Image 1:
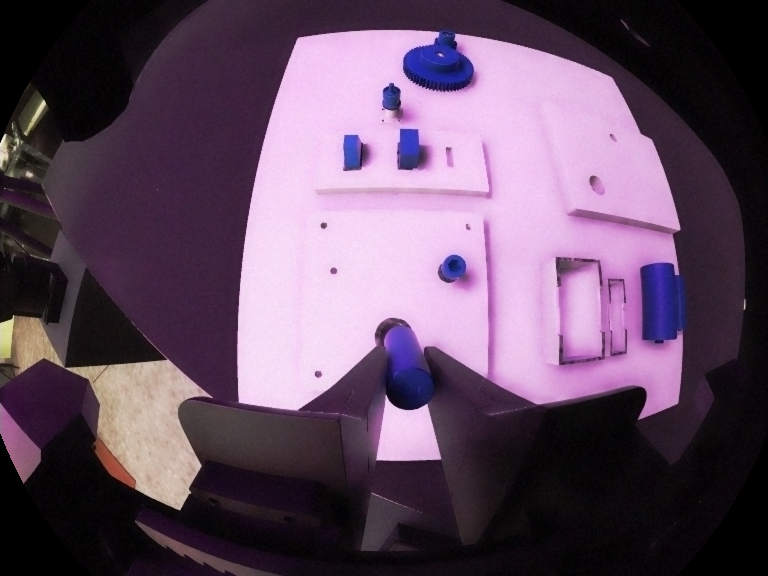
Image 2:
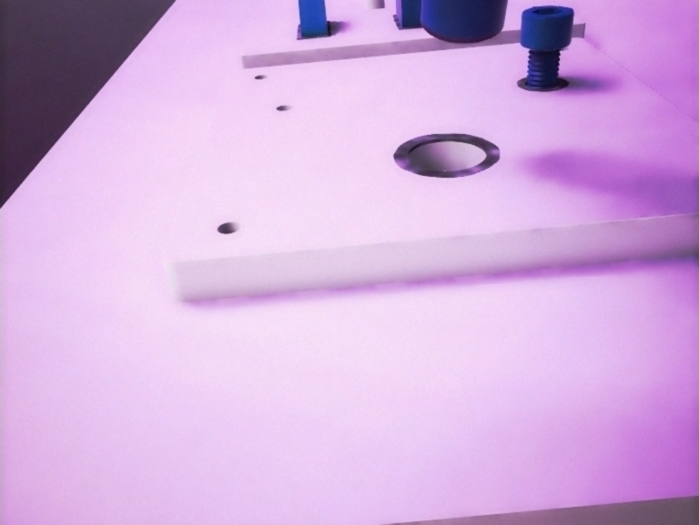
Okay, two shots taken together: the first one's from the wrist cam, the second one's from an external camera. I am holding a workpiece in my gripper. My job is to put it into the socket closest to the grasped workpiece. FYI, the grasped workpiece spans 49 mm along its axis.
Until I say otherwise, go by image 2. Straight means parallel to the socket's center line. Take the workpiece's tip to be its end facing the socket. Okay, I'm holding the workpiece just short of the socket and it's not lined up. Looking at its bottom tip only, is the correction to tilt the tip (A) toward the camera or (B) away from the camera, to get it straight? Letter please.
A
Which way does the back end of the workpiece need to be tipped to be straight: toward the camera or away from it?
The back end needs to be tipped away from the camera.
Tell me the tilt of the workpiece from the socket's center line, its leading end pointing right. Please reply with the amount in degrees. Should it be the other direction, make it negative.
-5
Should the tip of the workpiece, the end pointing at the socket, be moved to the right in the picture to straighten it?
Yes
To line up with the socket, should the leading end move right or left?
left
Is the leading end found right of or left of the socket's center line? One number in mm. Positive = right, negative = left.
+2.8
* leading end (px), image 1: (400, 341)
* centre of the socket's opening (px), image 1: (394, 337)
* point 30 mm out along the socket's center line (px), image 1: (395, 339)
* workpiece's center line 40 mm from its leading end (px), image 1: (408, 377)
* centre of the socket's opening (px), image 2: (446, 154)
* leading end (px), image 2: (461, 23)
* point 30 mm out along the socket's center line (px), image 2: (446, 5)
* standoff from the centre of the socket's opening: 26.7 mm
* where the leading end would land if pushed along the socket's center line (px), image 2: (460, 154)
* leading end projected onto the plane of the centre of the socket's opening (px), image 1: (399, 338)
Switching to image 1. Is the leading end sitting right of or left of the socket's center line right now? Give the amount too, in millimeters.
right, 2.7 mm
